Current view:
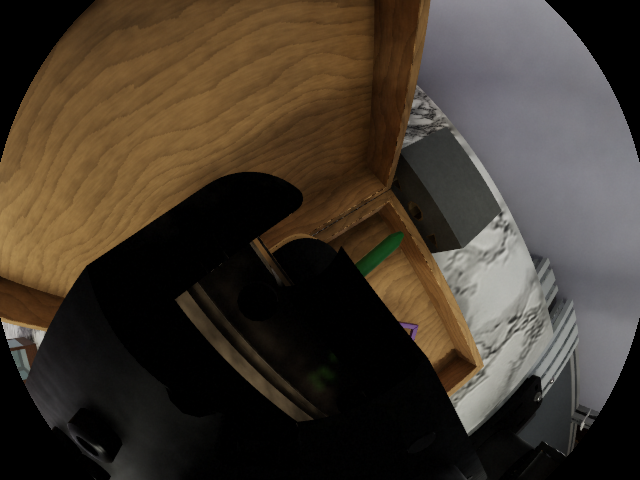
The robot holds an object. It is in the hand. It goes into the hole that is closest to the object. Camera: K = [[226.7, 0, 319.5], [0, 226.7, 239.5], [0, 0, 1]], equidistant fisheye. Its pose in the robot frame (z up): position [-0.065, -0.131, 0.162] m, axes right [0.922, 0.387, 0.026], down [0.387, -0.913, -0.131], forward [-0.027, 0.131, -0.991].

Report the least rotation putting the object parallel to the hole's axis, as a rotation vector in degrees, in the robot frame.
[7, -5, -6]
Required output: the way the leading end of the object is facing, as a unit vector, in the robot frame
[0.49, 0.86, -0.14]
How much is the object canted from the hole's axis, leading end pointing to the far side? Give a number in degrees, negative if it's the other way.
8
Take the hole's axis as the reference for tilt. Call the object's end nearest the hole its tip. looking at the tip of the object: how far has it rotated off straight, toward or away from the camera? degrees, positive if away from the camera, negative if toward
+8°
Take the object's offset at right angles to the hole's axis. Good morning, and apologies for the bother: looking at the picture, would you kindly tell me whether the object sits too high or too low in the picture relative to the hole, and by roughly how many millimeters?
Too low, by 6.4 mm
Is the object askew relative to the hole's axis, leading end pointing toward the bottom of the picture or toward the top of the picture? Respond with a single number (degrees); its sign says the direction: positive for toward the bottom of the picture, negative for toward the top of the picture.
-6
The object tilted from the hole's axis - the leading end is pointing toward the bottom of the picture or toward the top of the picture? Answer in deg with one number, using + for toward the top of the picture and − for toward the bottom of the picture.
6
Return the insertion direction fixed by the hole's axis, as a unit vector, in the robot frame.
[0.57, 0.82, 0.00]
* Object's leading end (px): (401, 233)
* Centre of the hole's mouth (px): (415, 211)
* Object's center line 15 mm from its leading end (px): (384, 248)
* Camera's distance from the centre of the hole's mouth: 14.3 cm
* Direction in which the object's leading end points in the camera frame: [0.78, -0.58, 0.24]
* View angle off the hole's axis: 61°
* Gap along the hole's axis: 15.5 mm
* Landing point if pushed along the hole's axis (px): (420, 220)
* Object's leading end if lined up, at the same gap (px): (396, 224)
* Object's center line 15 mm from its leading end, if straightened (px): (382, 247)
